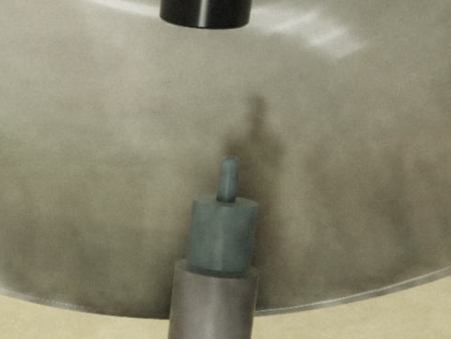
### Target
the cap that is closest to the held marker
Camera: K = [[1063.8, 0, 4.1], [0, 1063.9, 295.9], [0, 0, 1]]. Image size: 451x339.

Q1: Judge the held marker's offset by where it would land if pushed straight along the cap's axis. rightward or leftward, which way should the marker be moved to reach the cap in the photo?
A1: leftward
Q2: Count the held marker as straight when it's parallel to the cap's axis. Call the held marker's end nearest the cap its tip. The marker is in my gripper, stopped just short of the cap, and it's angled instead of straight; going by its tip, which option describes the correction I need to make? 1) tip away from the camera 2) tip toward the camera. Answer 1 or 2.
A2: 2
